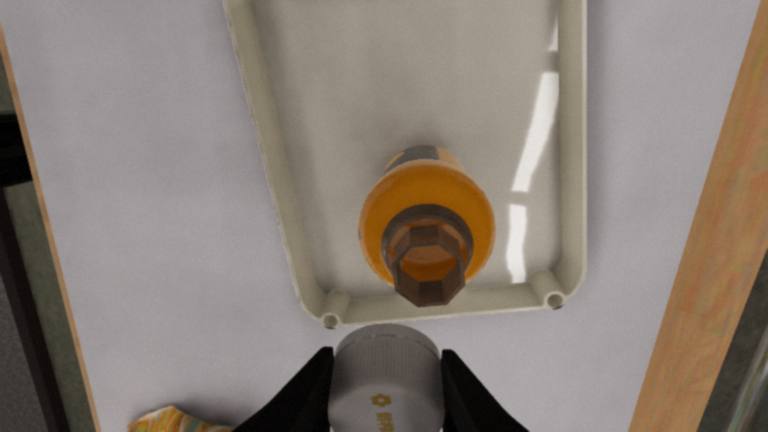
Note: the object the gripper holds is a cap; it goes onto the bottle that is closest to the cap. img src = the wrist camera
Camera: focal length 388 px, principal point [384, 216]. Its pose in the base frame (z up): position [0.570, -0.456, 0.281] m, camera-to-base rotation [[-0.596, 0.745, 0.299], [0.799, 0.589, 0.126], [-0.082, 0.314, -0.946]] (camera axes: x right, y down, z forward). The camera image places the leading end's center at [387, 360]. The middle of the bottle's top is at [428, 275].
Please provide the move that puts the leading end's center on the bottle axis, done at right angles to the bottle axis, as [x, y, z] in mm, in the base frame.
[-20.2, 0.1, 0.0]
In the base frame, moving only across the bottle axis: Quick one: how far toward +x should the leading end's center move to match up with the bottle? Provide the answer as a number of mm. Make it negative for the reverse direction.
-20
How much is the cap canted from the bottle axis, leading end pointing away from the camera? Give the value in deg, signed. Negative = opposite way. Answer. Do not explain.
-13
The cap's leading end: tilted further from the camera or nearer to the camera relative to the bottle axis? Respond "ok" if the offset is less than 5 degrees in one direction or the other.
Nearer
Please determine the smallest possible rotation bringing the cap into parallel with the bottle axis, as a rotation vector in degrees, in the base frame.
[10, -8, 0]
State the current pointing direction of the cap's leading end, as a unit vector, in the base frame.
[-0.15, -0.17, -0.97]
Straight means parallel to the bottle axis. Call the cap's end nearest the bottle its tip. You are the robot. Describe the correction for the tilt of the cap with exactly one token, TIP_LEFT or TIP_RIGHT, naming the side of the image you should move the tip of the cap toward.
TIP_RIGHT
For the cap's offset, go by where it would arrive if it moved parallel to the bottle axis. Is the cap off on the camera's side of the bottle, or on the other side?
the other side
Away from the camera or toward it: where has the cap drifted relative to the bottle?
Away from it
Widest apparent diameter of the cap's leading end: 106 px
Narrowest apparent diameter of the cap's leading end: 70 px
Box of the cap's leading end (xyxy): [334, 322, 440, 392]
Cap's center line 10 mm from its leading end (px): [386, 390]
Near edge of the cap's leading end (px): [387, 322]
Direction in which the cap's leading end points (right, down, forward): [0.03, -0.52, 0.86]
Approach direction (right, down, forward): [0.08, -0.31, 0.95]
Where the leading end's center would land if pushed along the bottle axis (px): [392, 315]
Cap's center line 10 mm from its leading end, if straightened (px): [384, 384]
